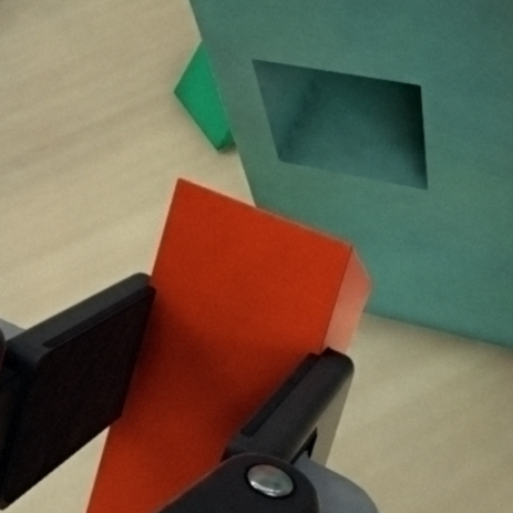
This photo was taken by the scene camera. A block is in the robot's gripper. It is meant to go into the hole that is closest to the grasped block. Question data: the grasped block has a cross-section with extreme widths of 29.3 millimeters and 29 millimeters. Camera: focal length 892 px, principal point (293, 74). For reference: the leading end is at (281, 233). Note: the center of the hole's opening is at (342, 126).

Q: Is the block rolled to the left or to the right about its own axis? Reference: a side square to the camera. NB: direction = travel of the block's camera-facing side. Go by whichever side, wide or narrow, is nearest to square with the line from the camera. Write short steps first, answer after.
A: Across its leading end, its midline runs from (203, 202) to (364, 266)
Square to the camera, that would run from (199, 196) to (363, 270)
So it's rolled about 16° to the left
Answer: Left

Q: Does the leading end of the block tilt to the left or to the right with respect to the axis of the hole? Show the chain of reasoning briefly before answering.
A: Leading end at (281, 233)
30 mm back along its center line: (202, 413)
If it were straight, that would be at (210, 408)
The difference has a component of 6.5 px to the left
At about 6.76 px/mm, that's 6.5 / 6.76 = 1.0 mm
Its rear end leans asin(1.0 / 30) = 2° that way, so its leading end points to the right
Answer: Right

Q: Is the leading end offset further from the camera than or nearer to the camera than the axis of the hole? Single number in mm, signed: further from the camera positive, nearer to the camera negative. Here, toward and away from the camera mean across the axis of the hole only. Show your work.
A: Leading end at (281, 233), hole at (342, 126)
Gap along the axis ≈ 26.0 mm
Pushed straight in, it lands at (329, 113)
Its miss has a component of 7.8 px nearer to the camera
Scale that way ≈ 3.17 px/mm
Offset = 7.8 / 3.17 = 2.5 mm
Answer: -2.5

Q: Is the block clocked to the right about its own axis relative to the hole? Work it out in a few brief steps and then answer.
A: Across its leading end, its midline runs from (203, 202) to (364, 266)
Matched to the hole, that would run from (205, 204) to (363, 264)
So it's rolled about 5° to the right
Answer: Yes

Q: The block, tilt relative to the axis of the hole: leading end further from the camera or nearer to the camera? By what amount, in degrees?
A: Nearer, 19°

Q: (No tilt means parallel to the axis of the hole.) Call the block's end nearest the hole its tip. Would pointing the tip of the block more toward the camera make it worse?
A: Yes

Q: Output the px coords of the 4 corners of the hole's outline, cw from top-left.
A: (251, 58), (420, 85), (428, 190), (279, 161)

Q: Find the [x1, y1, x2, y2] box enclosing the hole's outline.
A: [251, 58, 428, 190]

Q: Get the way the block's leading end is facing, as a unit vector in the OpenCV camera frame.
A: [0.40, -0.86, 0.31]
